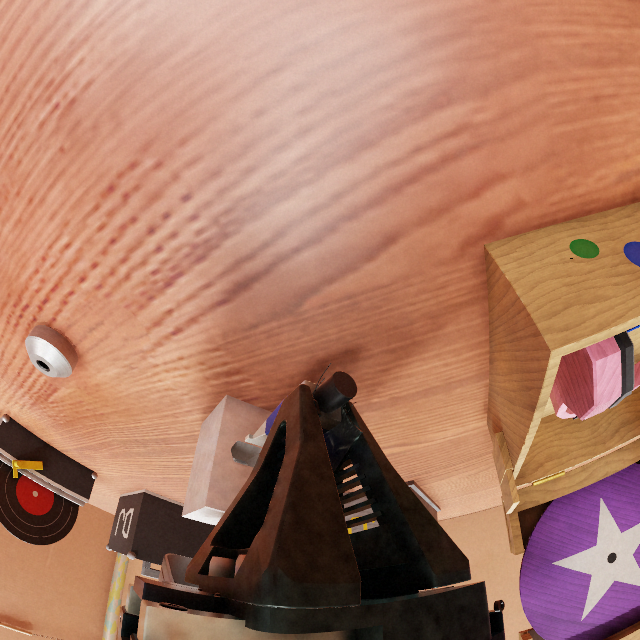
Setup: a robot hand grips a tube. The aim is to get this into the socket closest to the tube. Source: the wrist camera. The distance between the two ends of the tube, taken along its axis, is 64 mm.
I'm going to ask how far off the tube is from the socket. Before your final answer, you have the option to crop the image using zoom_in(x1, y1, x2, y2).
zoom_in(160, 340, 370, 550)
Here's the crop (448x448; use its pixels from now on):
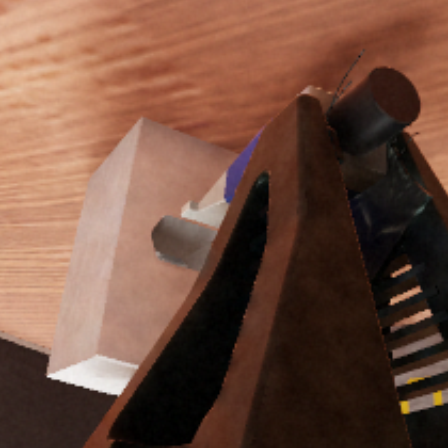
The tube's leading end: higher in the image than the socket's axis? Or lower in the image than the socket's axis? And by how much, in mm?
Lower, 2.1 mm
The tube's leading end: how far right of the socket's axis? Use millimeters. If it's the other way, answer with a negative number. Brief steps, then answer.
Leading end at (224, 225), socket at (192, 246)
Gap along the axis ≈ 22.6 mm
Pushed straight in, it lands at (185, 251)
Its miss has a component of 6.9 px left
Scale that way ≈ 3.68 px/mm
Offset = 6.9 / 3.68 = 1.9 mm
Answer: -1.9
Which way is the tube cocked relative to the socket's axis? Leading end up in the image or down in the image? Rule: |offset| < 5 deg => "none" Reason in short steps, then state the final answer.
Leading end at (224, 225)
50 mm back along its center line: (348, 131)
If it were straight, that would be at (352, 136)
The difference has a component of 3.2 px up in the image
At about 4.76 px/mm, that's 3.2 / 4.76 = 0.7 mm
Its tail end leans asin(0.7 / 50) = 1° that way, so its leading end points down in the image
Answer: none
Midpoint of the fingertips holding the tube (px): (337, 128)
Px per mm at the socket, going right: 3.7
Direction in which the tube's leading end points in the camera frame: [-0.56, 0.61, 0.56]
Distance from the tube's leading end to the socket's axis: 2.8 mm
